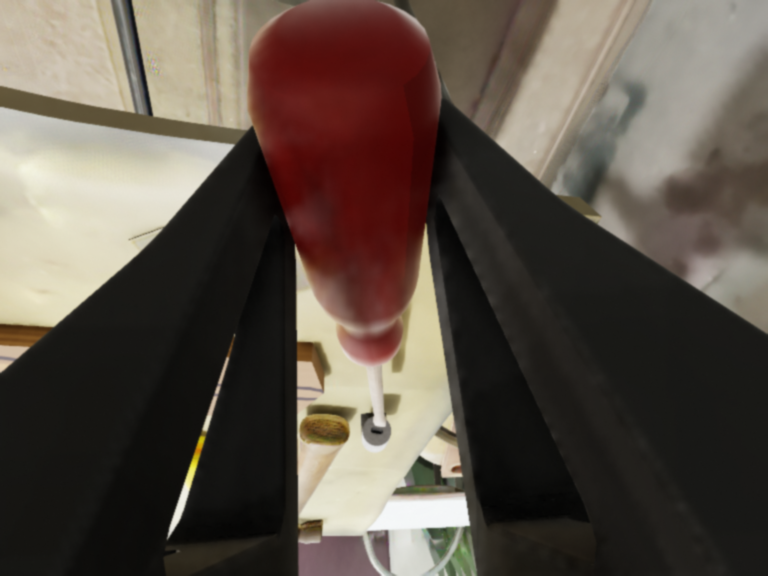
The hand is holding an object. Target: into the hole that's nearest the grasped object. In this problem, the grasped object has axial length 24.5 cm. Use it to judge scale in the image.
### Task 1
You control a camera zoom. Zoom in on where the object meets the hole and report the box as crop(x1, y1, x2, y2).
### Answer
crop(320, 380, 420, 480)
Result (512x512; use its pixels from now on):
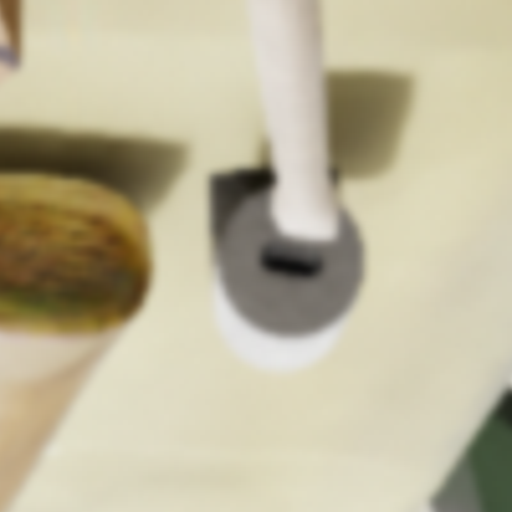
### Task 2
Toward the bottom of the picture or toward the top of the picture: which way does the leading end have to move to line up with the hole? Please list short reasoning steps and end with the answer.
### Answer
Leading end at (308, 232), hole at (291, 259)
Gap along the axis ≈ 32.0 mm
Pushed straight in, it lands at (295, 279)
Its miss has a component of 19.7 px toward the bottom of the picture
Scale that way ≈ 7.44 px/mm
Offset = 19.7 / 7.44 = 2.6 mm
=> Up
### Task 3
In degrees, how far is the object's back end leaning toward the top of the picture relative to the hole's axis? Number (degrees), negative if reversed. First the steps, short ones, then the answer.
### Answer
Leading end at (308, 232)
50 mm back along its center line: (299, 146)
If it were straight, that would be at (335, 136)
The difference has a component of 9.6 px toward the bottom of the picture
At about 9.62 px/mm, that's 9.6 / 9.62 = 1.0 mm
Its back end leans asin(1.0 / 50) = 1° that way, so its leading end points toward the top of the picture
=> -1
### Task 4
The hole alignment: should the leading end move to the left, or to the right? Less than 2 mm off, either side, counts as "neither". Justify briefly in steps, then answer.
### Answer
Leading end at (308, 232), hole at (291, 259)
Gap along the axis ≈ 32.0 mm
Pushed straight in, it lands at (295, 279)
Its miss has a component of 4.5 px to the right
Scale that way ≈ 7.1 px/mm
Offset = 4.5 / 7.1 = 0.6 mm
=> neither
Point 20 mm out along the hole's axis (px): (298, 230)
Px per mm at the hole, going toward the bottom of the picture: 7.4
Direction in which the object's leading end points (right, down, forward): [0.01, 0.48, 0.87]
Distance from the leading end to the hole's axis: 2.7 mm
